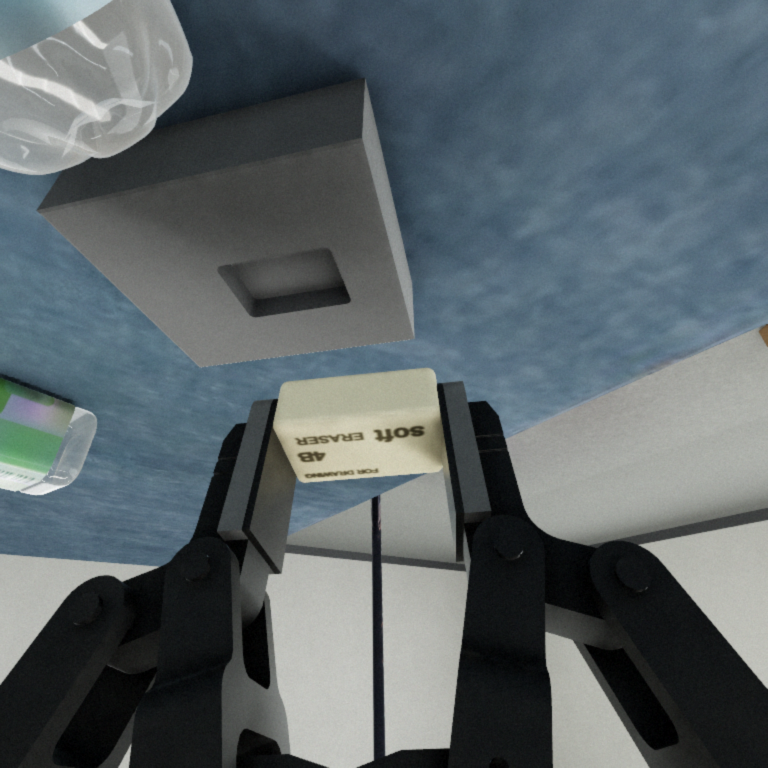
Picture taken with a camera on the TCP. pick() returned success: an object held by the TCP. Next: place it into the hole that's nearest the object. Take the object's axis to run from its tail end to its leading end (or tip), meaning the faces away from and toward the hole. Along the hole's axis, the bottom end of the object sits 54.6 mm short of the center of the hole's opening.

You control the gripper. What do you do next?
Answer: Tilt the object's tail end 13 degrees to the far side, pivoting on its leading end. Twist it 5 degrees counterclockwise, as seen from its tail end. Shift the object 27.4 mm left and 15.3 mm to the far side. Then slide it straight in.
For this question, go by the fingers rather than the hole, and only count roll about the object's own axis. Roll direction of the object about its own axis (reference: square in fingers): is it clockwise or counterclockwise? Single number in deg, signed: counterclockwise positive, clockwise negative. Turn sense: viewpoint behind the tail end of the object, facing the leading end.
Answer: 0
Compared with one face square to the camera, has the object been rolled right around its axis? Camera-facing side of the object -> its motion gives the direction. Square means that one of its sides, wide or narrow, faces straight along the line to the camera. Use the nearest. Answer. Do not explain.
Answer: No
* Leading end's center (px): (363, 404)
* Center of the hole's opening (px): (286, 285)
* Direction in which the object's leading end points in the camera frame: [-0.01, -0.71, 0.70]
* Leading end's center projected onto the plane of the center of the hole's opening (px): (368, 265)
